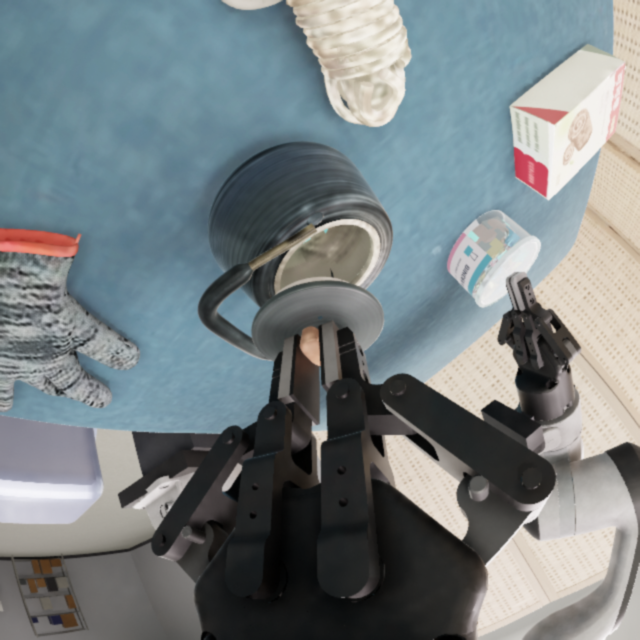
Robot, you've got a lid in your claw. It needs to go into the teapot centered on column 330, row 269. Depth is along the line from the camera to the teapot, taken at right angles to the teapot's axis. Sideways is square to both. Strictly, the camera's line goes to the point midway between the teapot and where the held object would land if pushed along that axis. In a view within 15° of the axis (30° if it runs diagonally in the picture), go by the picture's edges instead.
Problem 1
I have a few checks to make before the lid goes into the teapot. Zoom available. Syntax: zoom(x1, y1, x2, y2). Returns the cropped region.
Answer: zoom(190, 160, 420, 390)
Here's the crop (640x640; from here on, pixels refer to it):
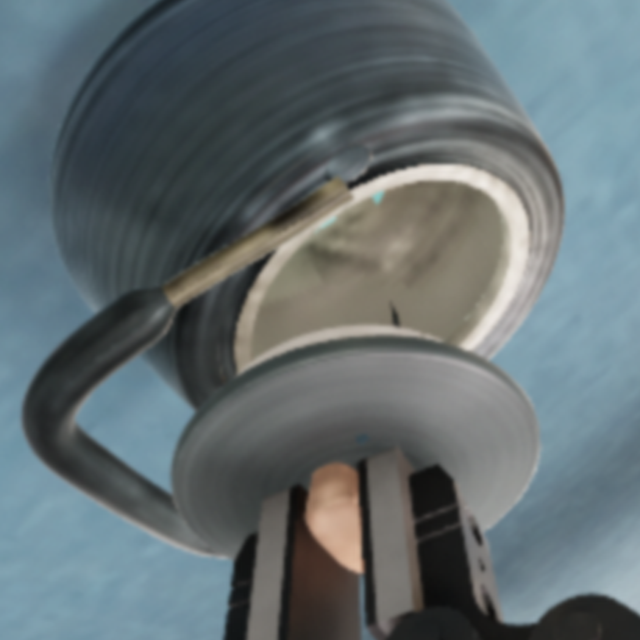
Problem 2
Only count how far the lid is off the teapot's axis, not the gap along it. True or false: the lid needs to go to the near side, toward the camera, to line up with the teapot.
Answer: True
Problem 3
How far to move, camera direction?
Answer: 3.4 mm toward the camera.
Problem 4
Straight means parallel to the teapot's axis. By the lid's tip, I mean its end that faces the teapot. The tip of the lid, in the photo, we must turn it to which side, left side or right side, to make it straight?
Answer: left
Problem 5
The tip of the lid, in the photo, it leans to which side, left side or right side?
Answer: right
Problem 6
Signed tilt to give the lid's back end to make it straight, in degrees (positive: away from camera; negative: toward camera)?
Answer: +10.9°
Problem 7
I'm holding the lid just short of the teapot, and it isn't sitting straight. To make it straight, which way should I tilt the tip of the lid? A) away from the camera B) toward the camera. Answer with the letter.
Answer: B
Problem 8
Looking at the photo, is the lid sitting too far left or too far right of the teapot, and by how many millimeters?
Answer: Too far left, 17.8 mm
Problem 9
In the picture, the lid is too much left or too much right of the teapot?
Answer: Too much left
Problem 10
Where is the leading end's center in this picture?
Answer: [349, 425]
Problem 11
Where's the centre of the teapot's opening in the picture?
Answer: [391, 306]
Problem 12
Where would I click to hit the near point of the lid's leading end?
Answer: [291, 337]
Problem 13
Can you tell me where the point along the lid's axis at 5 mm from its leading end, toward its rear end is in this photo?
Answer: [353, 447]
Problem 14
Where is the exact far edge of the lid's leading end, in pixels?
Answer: [396, 495]
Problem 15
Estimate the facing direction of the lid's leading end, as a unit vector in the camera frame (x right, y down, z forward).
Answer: [-0.14, -0.77, 0.62]
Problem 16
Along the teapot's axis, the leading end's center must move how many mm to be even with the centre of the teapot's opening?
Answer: 13.8 mm
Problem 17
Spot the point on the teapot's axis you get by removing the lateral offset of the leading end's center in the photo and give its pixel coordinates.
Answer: [430, 358]
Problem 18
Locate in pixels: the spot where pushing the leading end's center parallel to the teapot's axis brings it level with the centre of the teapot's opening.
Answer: [315, 371]
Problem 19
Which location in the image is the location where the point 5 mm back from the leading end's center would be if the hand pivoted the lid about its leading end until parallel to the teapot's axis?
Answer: [363, 446]
